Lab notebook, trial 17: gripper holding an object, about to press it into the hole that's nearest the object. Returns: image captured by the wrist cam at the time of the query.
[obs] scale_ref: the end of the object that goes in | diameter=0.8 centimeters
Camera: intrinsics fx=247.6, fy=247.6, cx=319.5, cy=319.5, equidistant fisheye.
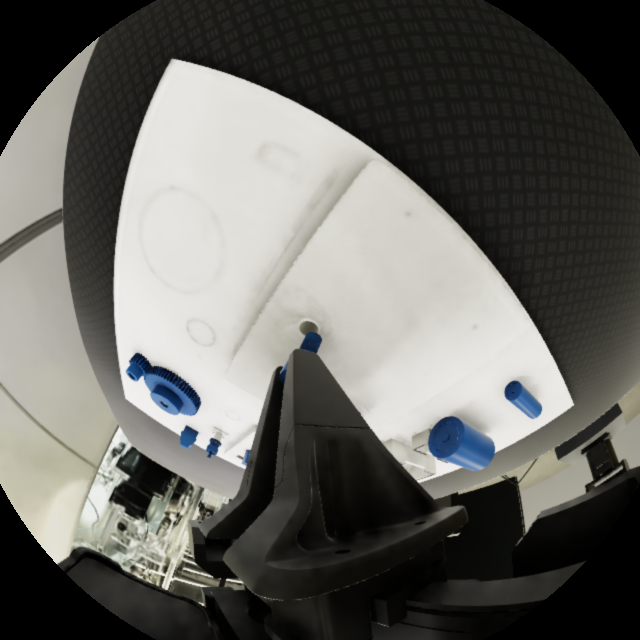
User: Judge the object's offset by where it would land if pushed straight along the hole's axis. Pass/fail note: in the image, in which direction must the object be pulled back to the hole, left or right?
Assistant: Left
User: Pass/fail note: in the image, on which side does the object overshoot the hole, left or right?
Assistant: Right
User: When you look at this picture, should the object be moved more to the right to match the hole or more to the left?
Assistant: left
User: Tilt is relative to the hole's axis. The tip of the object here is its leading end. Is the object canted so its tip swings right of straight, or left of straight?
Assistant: Right
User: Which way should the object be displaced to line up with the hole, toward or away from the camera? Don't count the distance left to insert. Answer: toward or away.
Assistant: toward
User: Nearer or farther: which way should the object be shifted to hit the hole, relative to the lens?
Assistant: Nearer
